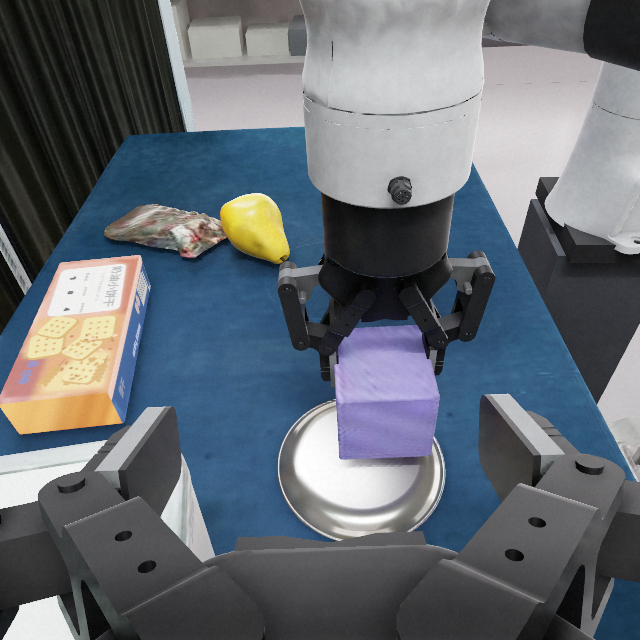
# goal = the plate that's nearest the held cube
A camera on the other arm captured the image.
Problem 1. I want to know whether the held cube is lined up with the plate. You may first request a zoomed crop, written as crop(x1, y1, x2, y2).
crop(220, 310, 530, 620)
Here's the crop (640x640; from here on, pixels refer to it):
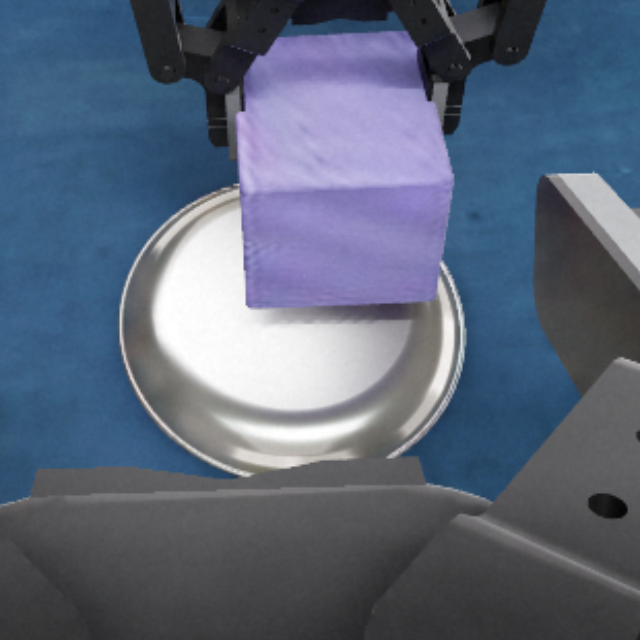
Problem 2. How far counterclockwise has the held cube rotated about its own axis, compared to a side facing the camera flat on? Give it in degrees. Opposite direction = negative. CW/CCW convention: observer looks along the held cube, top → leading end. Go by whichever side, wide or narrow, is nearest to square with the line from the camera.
8
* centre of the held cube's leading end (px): x=330, y=227
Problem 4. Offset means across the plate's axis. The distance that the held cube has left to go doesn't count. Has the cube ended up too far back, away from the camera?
Yes
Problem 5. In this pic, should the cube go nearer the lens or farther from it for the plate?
Nearer
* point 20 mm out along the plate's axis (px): x=291, y=267
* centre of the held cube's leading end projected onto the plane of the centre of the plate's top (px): x=328, y=263
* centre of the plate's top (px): x=290, y=296
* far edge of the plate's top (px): x=298, y=187
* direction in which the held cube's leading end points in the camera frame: [0.05, 0.74, 0.67]
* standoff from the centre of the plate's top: 24.8 mm
